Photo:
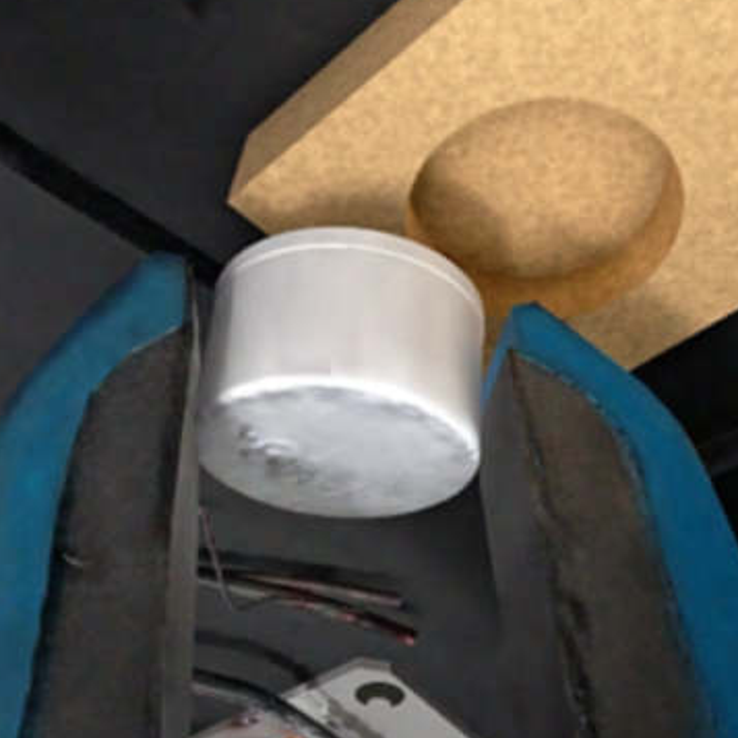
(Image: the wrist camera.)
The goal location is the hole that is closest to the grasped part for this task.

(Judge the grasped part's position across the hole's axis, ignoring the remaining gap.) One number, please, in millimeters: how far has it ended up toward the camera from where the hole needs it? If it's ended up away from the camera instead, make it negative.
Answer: -6 mm

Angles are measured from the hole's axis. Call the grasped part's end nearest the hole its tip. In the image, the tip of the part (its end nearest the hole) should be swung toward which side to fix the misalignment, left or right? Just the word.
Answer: left

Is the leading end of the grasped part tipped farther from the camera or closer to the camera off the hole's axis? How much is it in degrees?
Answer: Closer, 12.2°

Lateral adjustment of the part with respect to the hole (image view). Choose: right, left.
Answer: Right
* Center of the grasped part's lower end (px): (348, 314)
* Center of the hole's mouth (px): (543, 218)
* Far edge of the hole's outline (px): (539, 321)
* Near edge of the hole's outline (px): (547, 96)
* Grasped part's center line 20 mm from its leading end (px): (334, 435)
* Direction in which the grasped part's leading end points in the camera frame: [0.07, -0.72, 0.69]
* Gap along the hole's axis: 14 mm
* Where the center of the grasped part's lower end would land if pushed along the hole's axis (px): (354, 256)
